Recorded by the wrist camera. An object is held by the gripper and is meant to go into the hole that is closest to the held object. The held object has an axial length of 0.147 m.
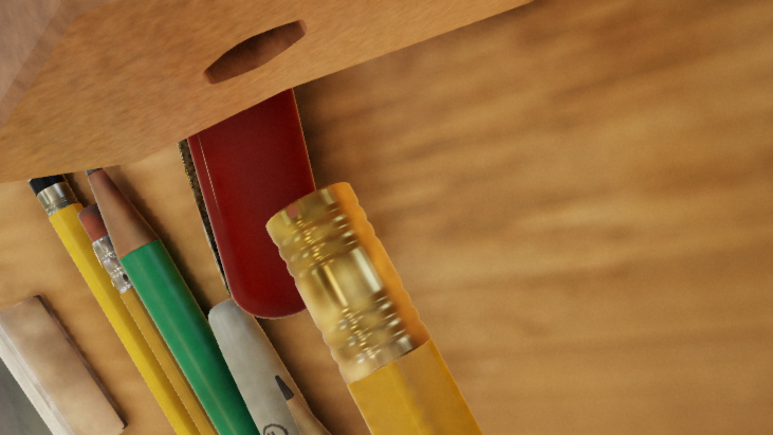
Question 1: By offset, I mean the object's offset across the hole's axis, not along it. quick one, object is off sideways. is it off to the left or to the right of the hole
to the left
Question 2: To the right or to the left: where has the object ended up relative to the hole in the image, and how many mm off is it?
To the left, 2 mm
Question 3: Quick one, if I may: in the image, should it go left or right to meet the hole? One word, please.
right
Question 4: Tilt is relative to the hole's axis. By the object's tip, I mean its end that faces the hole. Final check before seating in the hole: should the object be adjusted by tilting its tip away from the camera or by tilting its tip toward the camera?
It should be adjusted by tilting its tip 11° toward the camera.
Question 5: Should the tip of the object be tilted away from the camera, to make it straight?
No
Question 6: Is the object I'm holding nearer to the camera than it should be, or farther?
It's farther than it should be.
